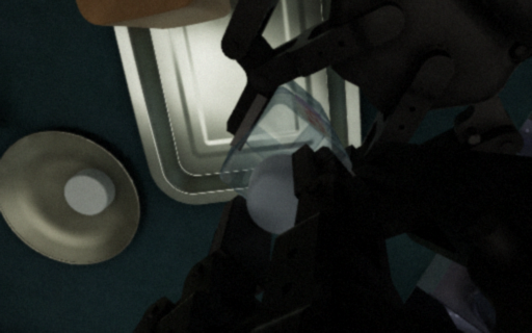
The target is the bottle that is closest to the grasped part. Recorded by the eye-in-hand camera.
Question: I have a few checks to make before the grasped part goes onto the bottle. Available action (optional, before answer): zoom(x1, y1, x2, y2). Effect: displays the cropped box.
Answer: zoom(210, 120, 350, 260)
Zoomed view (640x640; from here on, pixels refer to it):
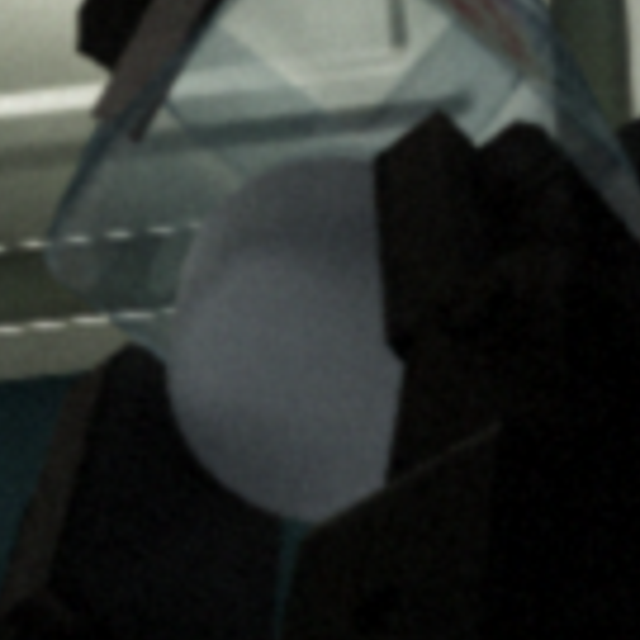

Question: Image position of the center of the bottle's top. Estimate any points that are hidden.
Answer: (340, 254)

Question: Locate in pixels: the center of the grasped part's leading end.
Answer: (337, 303)

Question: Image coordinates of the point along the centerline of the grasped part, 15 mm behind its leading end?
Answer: (336, 382)

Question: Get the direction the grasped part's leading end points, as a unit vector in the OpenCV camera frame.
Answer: [0.05, -0.39, 0.92]

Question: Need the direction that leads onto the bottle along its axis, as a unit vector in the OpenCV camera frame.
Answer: [0.05, -0.34, 0.94]

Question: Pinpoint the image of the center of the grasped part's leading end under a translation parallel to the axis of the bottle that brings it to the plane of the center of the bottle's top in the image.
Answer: (337, 253)

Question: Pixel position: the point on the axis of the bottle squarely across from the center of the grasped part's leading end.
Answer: (340, 304)

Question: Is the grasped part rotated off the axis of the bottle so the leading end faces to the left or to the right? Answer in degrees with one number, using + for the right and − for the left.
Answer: +0.3

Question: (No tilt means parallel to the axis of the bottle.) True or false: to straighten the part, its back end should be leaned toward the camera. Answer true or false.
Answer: true

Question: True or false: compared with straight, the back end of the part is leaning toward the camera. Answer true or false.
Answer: false
